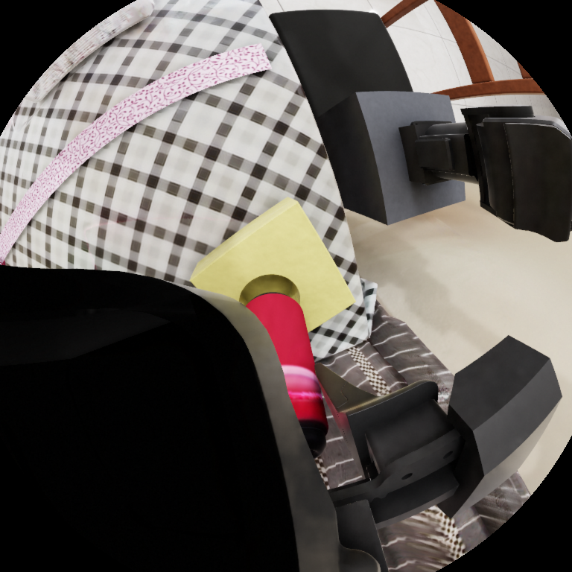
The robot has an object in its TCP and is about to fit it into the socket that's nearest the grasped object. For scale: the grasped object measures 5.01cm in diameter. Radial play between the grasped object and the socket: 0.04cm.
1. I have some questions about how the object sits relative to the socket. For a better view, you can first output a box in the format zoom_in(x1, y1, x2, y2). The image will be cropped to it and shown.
zoom_in(210, 250, 340, 380)
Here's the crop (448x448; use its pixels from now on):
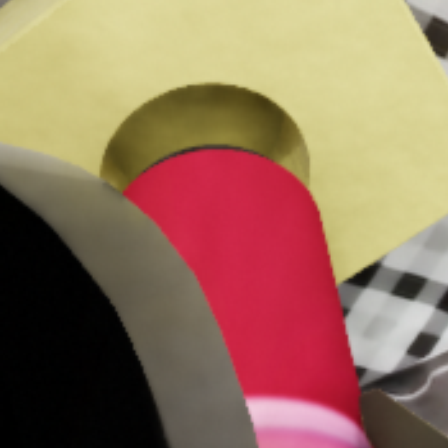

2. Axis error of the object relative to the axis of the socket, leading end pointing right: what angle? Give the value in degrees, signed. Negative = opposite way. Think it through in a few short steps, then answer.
Leading end at (211, 224)
30 mm back along its center line: (222, 309)
If it were straight, that would be at (230, 307)
The difference has a component of 7.9 px left
At about 4.87 px/mm, that's 7.9 / 4.87 = 1.6 mm
Its rear end leans asin(1.6 / 30) = 3° that way, so its leading end points right
Answer: 3

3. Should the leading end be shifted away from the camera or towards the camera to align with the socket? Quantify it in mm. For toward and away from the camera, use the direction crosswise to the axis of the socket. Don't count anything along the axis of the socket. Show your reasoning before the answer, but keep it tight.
Leading end at (211, 224), socket at (206, 180)
Gap along the axis ≈ 6.8 mm
Pushed straight in, it lands at (208, 208)
Its miss has a component of 27.6 px away from the camera
Scale that way ≈ 3.47 px/mm
Offset = 27.6 / 3.47 = 8.0 mm
Answer: 8.0 mm towards

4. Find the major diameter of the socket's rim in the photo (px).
212

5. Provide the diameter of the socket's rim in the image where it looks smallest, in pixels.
180

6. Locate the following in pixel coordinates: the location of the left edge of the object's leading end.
(120, 240)

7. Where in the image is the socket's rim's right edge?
(309, 158)

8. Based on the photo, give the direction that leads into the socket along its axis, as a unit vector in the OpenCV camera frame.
[-0.18, -0.46, 0.87]

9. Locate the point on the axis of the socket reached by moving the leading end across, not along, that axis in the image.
(209, 196)
